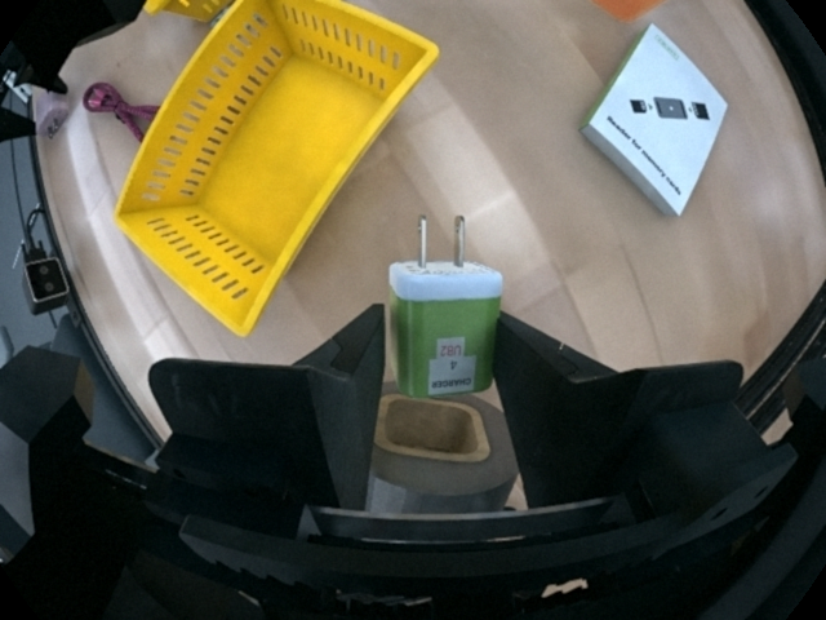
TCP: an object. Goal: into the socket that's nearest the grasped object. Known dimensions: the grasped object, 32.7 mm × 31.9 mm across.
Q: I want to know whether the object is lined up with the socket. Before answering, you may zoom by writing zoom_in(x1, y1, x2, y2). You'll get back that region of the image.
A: zoom_in(300, 160, 670, 530)
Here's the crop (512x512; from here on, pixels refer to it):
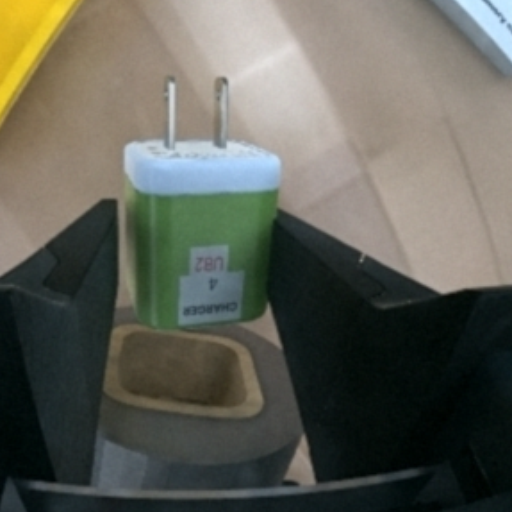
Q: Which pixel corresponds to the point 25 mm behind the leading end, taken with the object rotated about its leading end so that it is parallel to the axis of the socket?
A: [212, 207]
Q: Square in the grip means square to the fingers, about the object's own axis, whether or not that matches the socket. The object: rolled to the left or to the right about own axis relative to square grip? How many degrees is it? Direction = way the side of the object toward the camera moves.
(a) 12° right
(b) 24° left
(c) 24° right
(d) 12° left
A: a
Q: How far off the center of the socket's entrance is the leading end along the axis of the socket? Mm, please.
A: 20.6 mm
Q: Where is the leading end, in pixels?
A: [193, 300]
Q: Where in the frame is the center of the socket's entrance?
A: [181, 366]
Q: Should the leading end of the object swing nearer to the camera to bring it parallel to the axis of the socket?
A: Yes
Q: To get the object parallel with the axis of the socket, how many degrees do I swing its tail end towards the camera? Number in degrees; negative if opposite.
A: -4
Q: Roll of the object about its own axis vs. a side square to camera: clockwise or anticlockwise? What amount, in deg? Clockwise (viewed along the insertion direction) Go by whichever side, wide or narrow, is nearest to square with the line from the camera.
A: 16° anticlockwise
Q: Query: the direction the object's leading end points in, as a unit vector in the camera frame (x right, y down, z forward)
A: [0.00, 0.96, 0.28]
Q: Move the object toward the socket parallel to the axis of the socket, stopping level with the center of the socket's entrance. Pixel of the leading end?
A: [179, 366]
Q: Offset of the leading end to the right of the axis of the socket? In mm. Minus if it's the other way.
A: -0.7
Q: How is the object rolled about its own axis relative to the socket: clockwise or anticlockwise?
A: Anticlockwise
